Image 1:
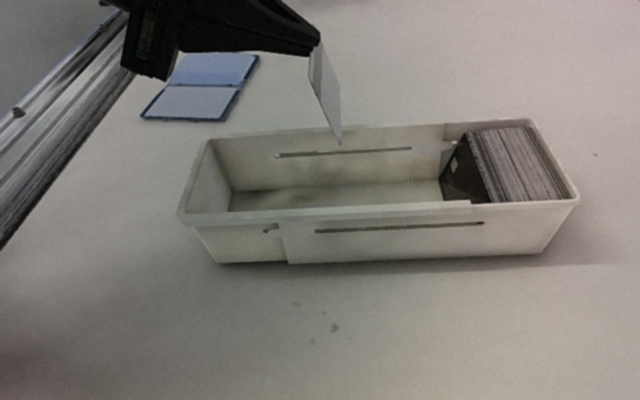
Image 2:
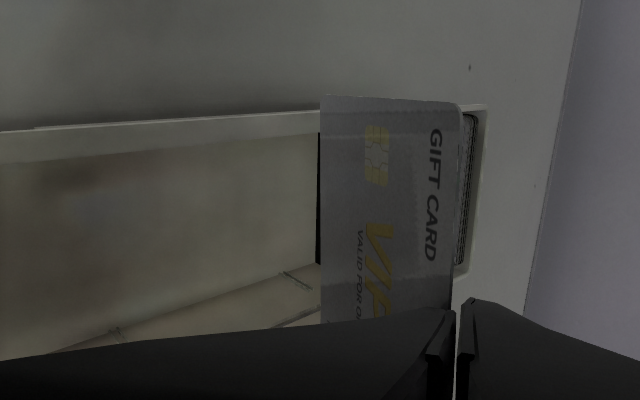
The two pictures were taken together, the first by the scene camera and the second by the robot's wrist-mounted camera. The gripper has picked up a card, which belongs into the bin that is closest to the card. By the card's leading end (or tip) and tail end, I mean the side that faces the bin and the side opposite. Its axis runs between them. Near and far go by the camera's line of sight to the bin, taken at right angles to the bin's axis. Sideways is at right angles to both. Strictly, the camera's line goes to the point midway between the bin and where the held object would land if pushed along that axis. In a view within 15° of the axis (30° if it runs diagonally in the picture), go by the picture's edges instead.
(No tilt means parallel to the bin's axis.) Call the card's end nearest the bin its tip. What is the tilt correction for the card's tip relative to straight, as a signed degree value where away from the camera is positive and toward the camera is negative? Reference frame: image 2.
-16°
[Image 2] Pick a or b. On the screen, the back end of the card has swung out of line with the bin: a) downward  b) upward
a
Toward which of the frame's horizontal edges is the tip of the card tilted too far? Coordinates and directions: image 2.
Toward the top edge
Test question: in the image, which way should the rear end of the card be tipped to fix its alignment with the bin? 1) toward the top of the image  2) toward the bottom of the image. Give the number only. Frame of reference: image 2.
1
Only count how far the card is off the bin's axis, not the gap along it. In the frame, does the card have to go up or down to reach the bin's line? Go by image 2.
It has to go down in the frame.
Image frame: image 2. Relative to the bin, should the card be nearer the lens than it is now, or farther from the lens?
Farther
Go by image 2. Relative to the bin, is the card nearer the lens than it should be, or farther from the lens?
Nearer
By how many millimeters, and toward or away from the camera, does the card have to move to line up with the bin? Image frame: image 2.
25.8 mm away from the camera.
